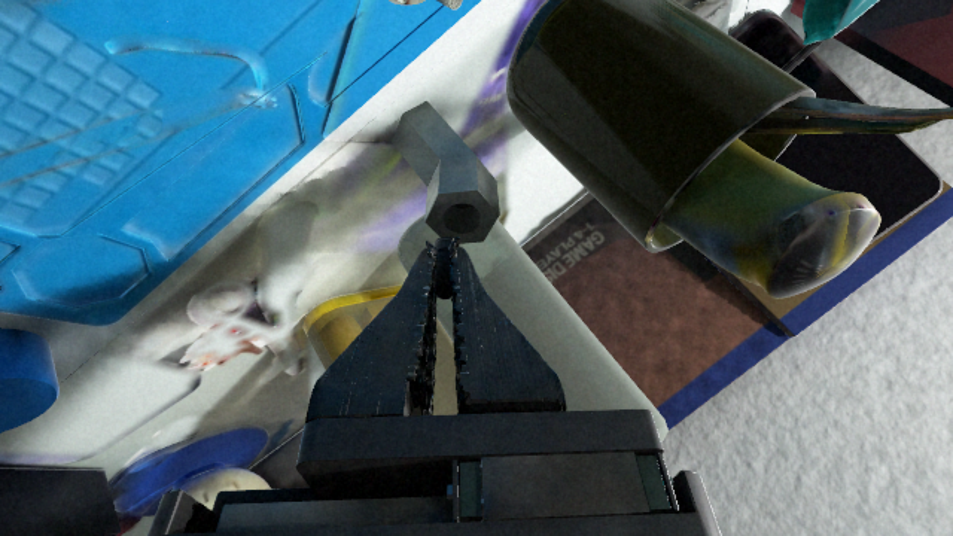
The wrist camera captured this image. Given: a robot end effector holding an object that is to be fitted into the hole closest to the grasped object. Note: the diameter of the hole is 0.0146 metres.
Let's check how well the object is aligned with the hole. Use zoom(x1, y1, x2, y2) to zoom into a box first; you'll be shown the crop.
zoom(390, 190, 540, 340)
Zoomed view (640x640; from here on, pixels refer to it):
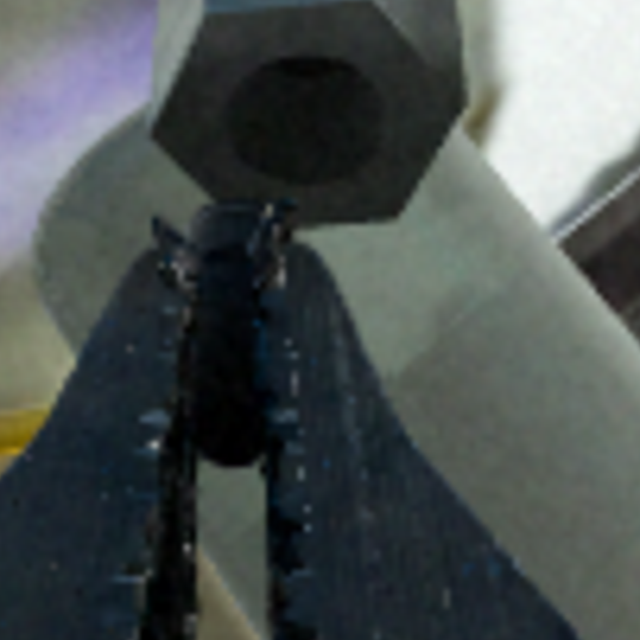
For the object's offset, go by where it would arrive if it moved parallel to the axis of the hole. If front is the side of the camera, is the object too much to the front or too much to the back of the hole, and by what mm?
Too much to the back, 7.6 mm.
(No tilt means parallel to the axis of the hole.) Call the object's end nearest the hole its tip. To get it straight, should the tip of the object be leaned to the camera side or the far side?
Lean it 10° to the camera side.
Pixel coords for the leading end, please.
(237, 249)
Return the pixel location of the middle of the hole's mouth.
(306, 122)
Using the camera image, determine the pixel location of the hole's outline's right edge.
(387, 123)
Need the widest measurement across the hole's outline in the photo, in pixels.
162 px
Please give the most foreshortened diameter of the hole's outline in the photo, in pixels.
130 px
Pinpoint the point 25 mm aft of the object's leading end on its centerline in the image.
(231, 413)
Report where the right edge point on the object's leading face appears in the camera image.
(296, 250)
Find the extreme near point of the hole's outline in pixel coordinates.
(308, 54)
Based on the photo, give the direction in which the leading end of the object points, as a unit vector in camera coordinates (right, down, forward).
[-0.03, -0.55, 0.84]
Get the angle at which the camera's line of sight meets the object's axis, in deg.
31°
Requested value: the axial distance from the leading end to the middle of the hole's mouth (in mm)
8.8 mm
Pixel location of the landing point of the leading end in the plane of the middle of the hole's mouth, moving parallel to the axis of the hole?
(239, 186)
